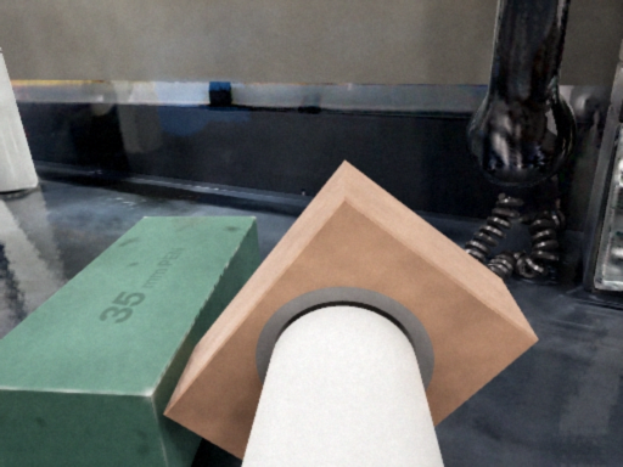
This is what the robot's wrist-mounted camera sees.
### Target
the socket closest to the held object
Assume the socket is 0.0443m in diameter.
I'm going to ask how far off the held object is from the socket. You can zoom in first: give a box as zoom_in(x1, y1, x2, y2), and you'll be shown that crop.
zoom_in(170, 120, 470, 420)
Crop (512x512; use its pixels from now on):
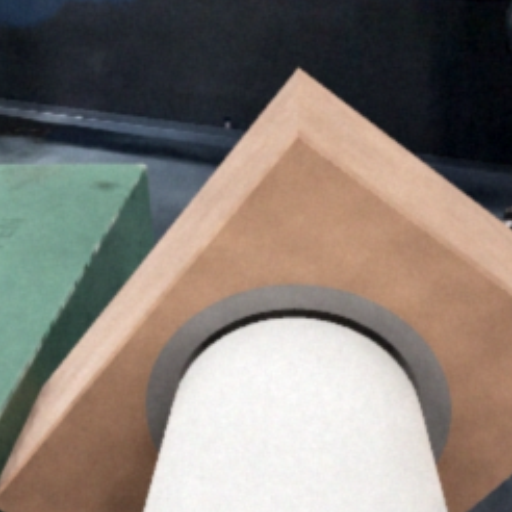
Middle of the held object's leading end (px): (295, 428)
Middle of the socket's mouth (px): (296, 416)
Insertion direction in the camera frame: [0.07, -0.40, 0.91]
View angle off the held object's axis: 34 deg
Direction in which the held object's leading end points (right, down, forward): [0.07, -0.30, 0.95]
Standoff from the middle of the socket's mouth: 2 mm
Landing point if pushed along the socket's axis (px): (295, 419)
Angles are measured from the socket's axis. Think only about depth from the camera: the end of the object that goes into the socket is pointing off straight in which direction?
Away from the camera
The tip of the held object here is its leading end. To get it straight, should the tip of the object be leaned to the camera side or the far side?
Lean it 6° to the camera side.
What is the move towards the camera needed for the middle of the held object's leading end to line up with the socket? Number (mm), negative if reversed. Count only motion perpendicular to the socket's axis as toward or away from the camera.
1
